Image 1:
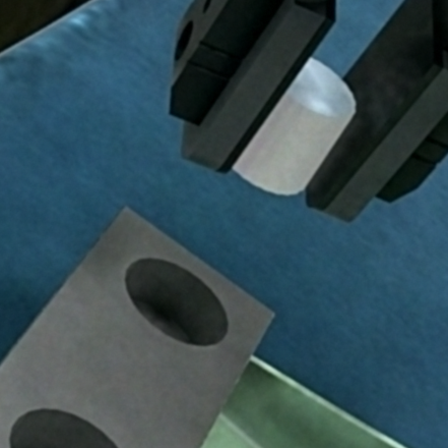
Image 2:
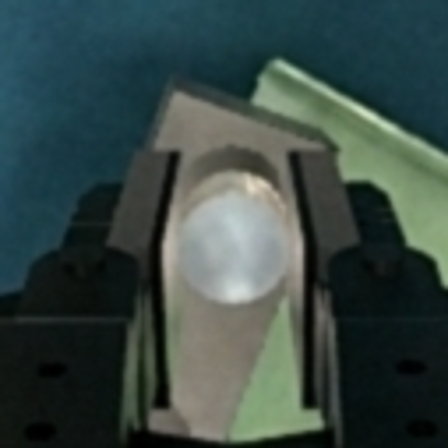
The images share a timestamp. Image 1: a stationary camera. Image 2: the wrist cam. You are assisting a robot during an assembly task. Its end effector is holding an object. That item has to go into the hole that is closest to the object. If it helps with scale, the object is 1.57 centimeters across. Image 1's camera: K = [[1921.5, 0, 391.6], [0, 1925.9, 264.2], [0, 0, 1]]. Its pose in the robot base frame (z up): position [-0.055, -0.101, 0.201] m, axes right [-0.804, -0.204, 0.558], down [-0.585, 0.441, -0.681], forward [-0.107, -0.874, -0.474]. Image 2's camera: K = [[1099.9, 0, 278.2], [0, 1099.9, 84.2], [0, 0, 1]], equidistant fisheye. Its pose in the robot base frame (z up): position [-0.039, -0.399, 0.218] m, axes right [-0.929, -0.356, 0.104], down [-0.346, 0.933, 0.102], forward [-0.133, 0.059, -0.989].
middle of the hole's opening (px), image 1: [177, 301]
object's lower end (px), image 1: [261, 160]
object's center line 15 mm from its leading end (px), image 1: [308, 89]
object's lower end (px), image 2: [232, 222]
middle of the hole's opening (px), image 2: [231, 200]
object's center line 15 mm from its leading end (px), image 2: [232, 247]
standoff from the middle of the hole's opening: 29.1 mm
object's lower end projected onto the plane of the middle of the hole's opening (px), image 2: [222, 184]
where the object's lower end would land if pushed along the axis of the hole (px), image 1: [168, 286]

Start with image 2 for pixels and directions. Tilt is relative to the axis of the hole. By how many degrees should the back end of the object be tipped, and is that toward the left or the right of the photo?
3°, toward the right.

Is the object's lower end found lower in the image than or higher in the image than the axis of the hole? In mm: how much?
higher, 2.9 mm
